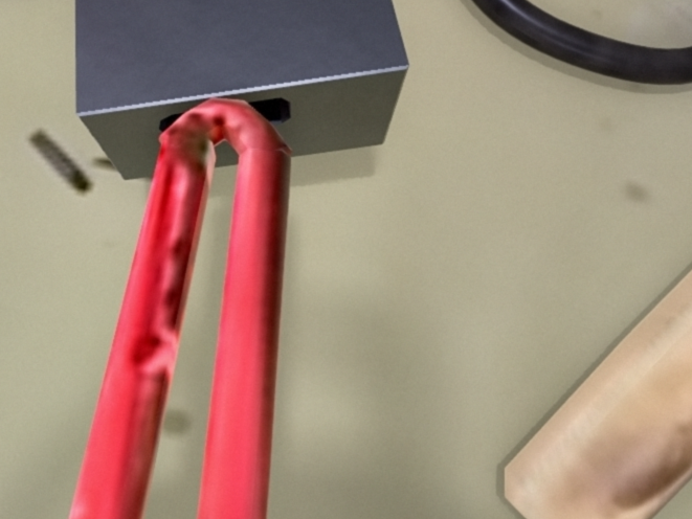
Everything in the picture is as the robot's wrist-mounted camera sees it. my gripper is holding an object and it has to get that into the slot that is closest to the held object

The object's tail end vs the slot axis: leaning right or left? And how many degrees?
left, 14°
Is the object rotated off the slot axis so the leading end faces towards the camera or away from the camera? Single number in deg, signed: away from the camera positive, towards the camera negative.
5
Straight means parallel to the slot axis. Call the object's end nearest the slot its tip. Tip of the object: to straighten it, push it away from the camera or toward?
Toward
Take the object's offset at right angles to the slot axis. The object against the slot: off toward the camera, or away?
toward the camera
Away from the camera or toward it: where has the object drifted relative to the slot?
Toward it
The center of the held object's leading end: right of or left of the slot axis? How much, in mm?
right, 1.4 mm
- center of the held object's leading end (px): [230, 102]
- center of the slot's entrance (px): [224, 119]
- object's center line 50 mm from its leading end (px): [176, 422]
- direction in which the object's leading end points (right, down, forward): [0.14, -0.87, 0.47]
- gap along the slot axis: 1.4 mm
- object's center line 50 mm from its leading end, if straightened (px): [270, 425]
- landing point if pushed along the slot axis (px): [229, 94]
